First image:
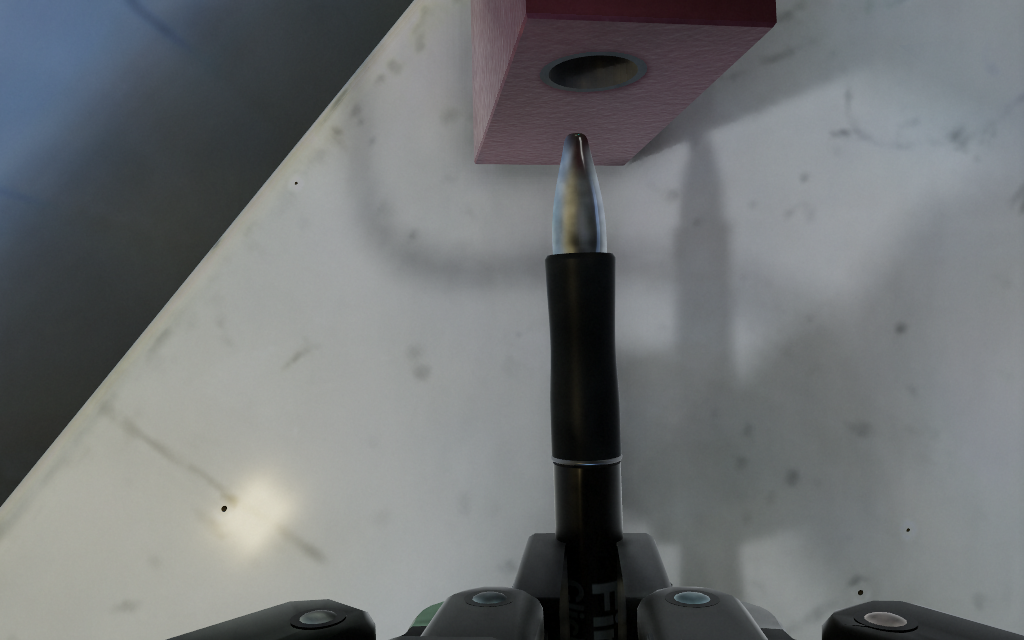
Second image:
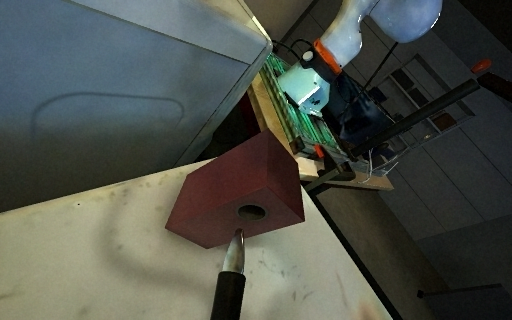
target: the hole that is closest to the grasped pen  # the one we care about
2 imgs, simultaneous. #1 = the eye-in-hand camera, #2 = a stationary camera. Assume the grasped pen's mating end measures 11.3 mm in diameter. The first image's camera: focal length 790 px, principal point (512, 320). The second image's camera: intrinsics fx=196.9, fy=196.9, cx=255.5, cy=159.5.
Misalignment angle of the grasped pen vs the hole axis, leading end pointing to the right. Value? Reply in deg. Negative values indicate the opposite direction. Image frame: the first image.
-0.5
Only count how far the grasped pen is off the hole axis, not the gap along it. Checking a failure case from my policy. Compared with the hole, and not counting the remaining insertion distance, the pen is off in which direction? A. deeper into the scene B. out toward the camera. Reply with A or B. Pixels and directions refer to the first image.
A
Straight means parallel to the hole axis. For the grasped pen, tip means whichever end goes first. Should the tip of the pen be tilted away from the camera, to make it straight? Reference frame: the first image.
Yes
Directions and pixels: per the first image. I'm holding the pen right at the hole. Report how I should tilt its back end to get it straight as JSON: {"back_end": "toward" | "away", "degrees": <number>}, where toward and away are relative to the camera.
{"back_end": "toward", "degrees": 4.0}
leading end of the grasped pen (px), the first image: (575, 134)
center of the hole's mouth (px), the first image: (593, 73)
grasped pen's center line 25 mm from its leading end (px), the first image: (582, 292)
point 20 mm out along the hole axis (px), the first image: (597, 201)
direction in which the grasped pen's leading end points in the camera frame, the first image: [-0.04, -1.00, -0.01]
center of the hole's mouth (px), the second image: (251, 212)
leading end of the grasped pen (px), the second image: (240, 229)
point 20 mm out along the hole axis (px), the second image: (247, 254)
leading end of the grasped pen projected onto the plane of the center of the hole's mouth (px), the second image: (242, 213)
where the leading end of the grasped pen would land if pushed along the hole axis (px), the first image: (574, 83)
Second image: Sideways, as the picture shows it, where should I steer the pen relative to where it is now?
Further right
